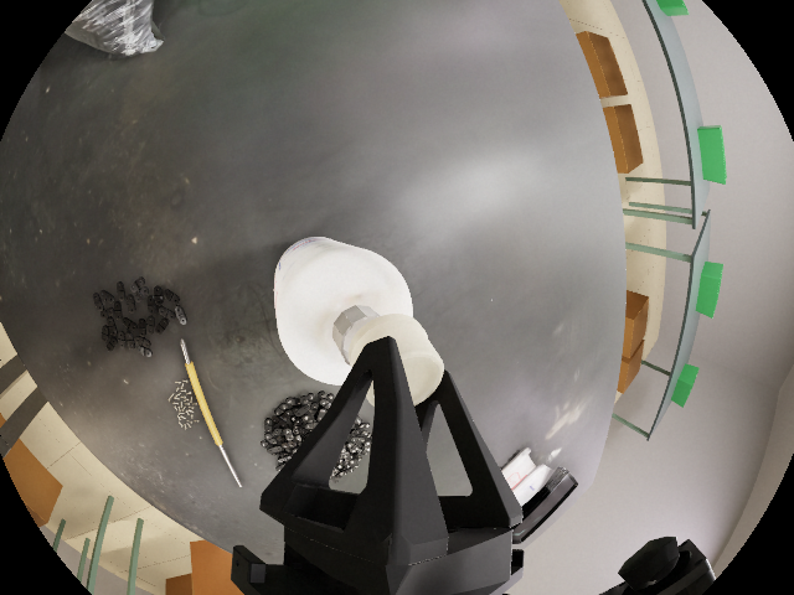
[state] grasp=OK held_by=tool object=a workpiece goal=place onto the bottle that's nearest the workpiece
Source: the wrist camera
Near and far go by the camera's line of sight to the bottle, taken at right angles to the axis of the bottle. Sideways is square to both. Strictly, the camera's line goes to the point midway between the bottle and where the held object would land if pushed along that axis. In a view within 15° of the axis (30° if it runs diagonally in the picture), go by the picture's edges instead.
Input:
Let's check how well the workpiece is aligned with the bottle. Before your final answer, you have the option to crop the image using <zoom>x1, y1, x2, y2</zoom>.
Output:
<zoom>290, 280, 450, 440</zoom>
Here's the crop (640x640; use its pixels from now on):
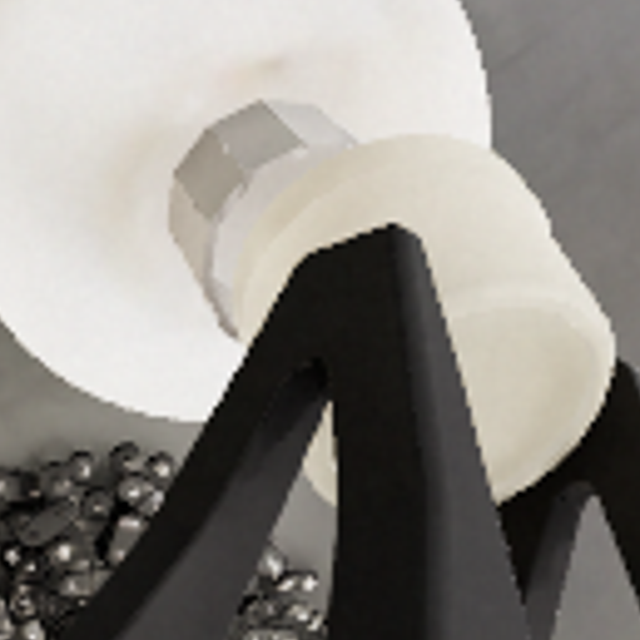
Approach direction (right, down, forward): [-0.41, -0.25, 0.88]
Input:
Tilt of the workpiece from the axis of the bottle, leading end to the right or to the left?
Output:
Right
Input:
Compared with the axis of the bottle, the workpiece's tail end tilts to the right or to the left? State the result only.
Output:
Left
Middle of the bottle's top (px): (317, 257)
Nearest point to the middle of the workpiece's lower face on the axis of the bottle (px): (362, 310)
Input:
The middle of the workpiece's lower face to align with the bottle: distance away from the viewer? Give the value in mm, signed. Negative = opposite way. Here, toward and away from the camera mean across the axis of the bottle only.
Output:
1.8
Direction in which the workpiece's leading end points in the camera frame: [-0.35, -0.49, 0.80]
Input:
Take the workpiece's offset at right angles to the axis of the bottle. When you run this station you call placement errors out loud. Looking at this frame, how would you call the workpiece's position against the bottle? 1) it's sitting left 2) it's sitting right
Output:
2
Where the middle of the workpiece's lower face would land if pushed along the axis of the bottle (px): (340, 222)
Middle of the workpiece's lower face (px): (387, 271)
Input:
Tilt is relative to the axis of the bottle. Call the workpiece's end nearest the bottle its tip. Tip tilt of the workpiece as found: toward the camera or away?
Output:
As found, the tip is tilted 10° toward the camera.
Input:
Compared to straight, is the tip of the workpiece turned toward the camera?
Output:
Yes
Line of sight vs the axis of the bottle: 31°
